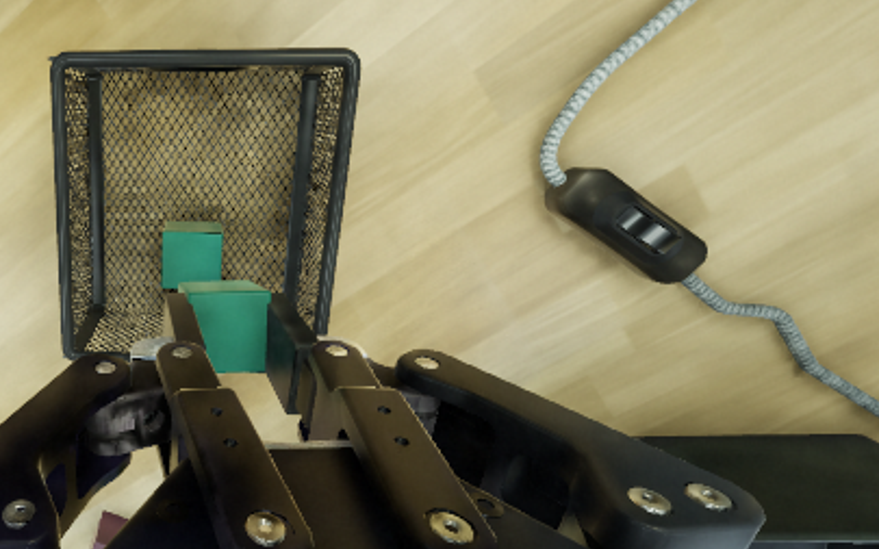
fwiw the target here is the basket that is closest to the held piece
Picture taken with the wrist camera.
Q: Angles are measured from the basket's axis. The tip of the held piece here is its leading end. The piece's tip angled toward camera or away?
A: away

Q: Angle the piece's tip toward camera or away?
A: toward

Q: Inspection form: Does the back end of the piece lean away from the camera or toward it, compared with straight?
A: The back end leans 9° toward the camera.

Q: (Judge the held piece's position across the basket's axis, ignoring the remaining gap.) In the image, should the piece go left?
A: Yes

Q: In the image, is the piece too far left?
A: No

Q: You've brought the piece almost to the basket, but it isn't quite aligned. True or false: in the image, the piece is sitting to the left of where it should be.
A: False

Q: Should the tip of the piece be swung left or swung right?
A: It should be swung right.

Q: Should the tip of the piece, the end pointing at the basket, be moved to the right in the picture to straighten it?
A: Yes

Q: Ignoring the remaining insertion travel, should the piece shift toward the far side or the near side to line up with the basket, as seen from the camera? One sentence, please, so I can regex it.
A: It should shift toward the near side.

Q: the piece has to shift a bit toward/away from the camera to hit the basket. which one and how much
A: toward, 30.5 mm
